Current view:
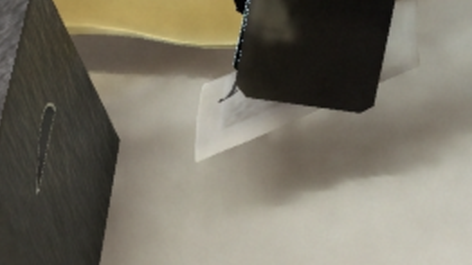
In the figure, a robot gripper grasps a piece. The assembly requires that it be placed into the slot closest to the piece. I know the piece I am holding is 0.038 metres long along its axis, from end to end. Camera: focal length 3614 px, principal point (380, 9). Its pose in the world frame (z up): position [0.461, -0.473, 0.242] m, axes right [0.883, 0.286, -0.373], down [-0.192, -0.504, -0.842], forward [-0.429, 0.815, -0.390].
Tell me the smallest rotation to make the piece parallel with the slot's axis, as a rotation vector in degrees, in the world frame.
[-1, 4, 0]

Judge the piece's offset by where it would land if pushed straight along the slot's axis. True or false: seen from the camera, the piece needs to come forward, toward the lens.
True

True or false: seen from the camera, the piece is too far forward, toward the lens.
False

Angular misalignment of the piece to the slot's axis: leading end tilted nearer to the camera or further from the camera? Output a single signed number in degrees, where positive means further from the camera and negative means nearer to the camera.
2

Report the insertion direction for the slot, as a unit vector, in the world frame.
[-0.95, -0.30, 0.00]

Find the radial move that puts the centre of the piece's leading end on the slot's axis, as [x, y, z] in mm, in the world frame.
[0.5, -1.6, 6.2]

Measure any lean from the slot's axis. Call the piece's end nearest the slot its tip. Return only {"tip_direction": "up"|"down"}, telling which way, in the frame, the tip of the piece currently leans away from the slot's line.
{"tip_direction": "down"}

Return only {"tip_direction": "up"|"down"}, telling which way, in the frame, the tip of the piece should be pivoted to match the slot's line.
{"tip_direction": "up"}

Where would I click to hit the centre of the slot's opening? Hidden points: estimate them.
(42, 142)

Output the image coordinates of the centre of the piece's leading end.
(198, 120)

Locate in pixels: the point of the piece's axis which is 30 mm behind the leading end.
(371, 44)

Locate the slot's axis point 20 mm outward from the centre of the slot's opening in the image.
(160, 99)

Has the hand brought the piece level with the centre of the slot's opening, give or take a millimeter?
No

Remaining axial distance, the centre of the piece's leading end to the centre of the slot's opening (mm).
23.6 mm

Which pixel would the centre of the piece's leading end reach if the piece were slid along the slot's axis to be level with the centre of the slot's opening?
(59, 169)

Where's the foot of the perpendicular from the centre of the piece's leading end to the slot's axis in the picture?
(182, 91)
